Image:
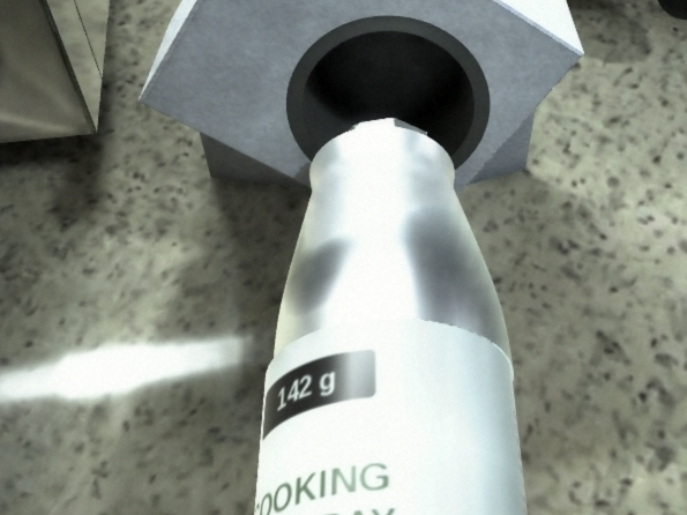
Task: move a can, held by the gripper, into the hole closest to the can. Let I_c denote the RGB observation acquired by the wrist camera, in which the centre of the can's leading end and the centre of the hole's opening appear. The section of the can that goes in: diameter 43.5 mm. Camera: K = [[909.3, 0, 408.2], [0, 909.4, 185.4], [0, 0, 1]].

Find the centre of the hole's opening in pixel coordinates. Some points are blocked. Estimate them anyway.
[388, 109]
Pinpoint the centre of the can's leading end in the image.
[384, 151]
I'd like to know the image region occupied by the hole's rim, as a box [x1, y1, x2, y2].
[302, 31, 474, 179]
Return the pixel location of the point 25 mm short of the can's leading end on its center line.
[385, 226]
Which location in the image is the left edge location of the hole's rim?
[299, 109]
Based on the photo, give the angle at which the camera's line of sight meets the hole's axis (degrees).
32.9
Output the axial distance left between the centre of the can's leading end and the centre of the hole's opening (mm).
11
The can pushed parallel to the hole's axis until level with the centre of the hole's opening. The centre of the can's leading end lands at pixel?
[384, 127]
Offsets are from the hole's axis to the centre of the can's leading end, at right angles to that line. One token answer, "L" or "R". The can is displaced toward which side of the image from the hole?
L
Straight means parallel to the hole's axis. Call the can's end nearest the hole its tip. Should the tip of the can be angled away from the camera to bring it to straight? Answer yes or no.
yes
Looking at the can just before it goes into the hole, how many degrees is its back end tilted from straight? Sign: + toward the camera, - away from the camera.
-12.5°
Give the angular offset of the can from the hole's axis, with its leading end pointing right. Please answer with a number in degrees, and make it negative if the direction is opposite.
-0.9
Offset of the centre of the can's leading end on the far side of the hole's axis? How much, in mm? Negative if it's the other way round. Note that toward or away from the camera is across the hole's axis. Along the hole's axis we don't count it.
6
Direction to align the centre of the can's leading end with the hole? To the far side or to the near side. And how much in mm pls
6 mm to the near side
